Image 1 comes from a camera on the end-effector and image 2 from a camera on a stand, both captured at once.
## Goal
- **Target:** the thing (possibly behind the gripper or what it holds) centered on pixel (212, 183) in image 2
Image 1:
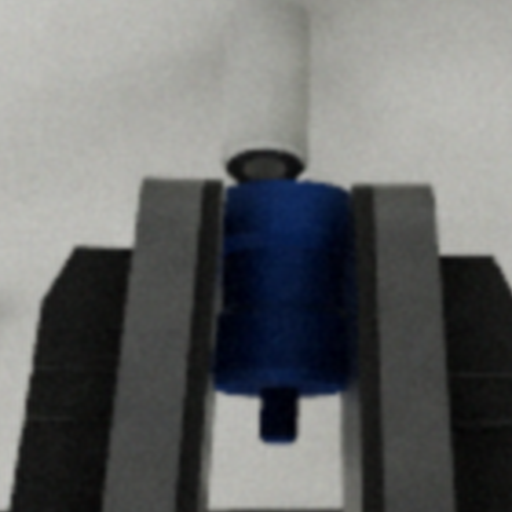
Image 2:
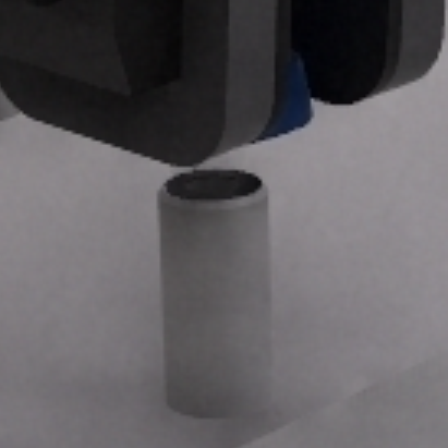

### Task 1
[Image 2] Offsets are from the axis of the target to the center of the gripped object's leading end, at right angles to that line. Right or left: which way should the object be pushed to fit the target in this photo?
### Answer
It should be pushed to the left.

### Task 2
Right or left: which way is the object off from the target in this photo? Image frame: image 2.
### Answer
It's off to the right.

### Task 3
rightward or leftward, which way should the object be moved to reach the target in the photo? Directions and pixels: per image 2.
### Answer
leftward

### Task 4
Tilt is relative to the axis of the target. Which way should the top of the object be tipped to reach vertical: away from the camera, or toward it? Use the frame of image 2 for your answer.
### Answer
toward

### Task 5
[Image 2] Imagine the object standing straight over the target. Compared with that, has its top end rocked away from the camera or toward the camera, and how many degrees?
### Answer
Away from the camera, 10 degrees.

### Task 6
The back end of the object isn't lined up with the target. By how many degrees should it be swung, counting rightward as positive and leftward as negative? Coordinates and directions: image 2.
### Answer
+11°

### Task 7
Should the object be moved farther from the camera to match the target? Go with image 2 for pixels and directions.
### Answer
Yes
